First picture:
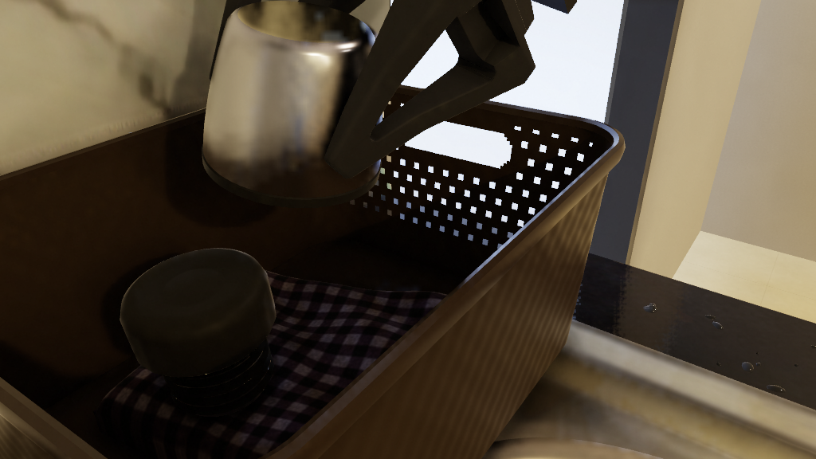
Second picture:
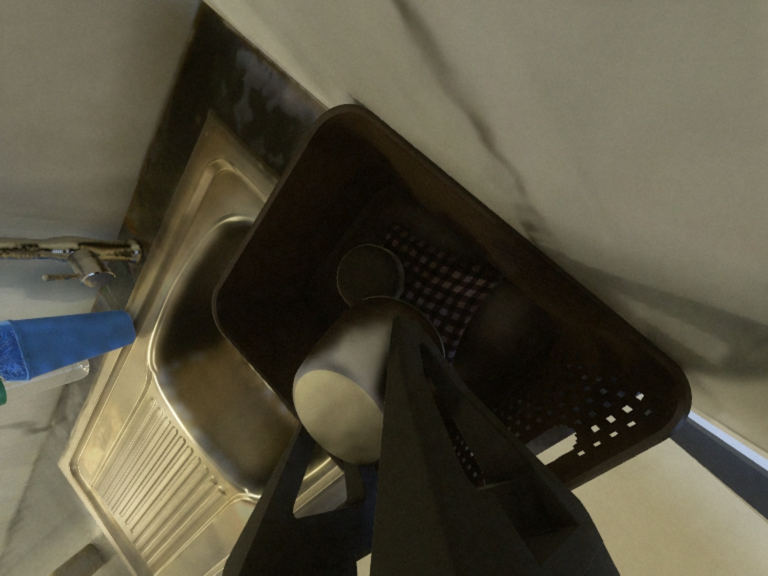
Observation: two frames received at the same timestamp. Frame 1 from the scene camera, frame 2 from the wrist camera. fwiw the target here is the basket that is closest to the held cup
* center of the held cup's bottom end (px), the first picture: [293, 161]
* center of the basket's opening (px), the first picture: [292, 179]
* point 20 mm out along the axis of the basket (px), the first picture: [287, 128]
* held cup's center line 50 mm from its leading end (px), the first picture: [303, 29]
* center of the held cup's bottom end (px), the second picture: [388, 348]
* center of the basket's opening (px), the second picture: [386, 342]
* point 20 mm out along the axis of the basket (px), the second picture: [376, 356]
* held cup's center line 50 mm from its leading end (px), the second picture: [341, 413]
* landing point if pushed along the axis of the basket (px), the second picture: [391, 344]
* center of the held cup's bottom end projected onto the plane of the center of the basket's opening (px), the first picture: [294, 176]
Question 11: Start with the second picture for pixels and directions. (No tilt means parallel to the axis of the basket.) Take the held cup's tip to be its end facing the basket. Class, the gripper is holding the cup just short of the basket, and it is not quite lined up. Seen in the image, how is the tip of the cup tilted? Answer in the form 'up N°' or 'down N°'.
up 9°
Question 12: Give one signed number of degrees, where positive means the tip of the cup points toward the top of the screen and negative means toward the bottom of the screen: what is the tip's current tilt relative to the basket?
9
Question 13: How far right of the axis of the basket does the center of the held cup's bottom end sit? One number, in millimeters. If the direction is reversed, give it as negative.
+2.9
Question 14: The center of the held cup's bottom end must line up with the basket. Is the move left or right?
left
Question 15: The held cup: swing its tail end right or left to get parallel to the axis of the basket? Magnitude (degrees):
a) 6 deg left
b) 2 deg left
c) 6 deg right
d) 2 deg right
c
